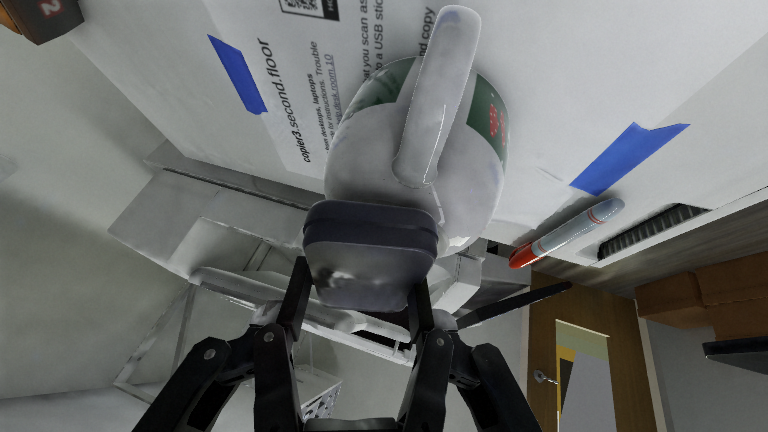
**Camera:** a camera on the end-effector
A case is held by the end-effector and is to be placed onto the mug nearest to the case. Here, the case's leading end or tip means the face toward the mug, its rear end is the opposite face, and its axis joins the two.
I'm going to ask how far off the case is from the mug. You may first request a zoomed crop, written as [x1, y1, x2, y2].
[300, 140, 530, 370]
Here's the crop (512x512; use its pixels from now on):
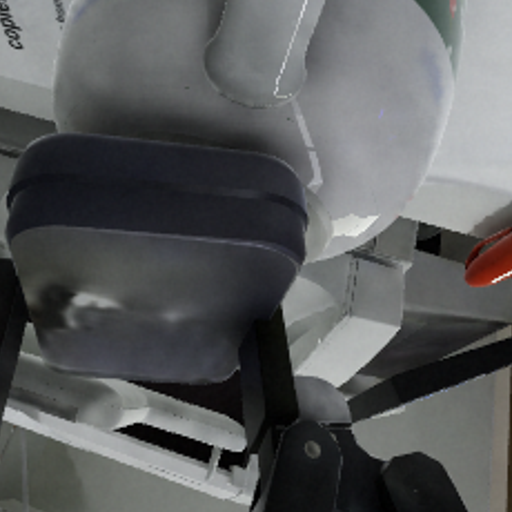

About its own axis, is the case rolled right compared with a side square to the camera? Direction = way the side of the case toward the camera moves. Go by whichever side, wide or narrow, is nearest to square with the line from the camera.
yes

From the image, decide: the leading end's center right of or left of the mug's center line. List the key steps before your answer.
Leading end at (152, 252), mug at (203, 215)
Gap along the axis ≈ 13.1 mm
Pushed straight on, it lands at (168, 210)
Its miss has a component of 34.7 px left
Scale that way ≈ 3.63 px/mm
Offset = 34.7 / 3.63 = 9.6 mm
So: left

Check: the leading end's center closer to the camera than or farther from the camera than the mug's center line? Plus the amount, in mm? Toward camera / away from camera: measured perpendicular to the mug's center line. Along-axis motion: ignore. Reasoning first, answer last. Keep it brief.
Leading end at (152, 252), mug at (203, 215)
Gap along the axis ≈ 13.1 mm
Pushed straight on, it lands at (168, 210)
Its miss has a component of 6.4 px farther from the camera
Scale that way ≈ 1.49 px/mm
Offset = 6.4 / 1.49 = 4.3 mm
So: farther, 4.3 mm

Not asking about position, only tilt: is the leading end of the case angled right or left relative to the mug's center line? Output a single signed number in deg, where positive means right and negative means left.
-15

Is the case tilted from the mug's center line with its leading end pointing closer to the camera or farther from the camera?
farther
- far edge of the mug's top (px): (186, 255)
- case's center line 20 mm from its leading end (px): (148, 325)
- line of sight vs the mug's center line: 65°
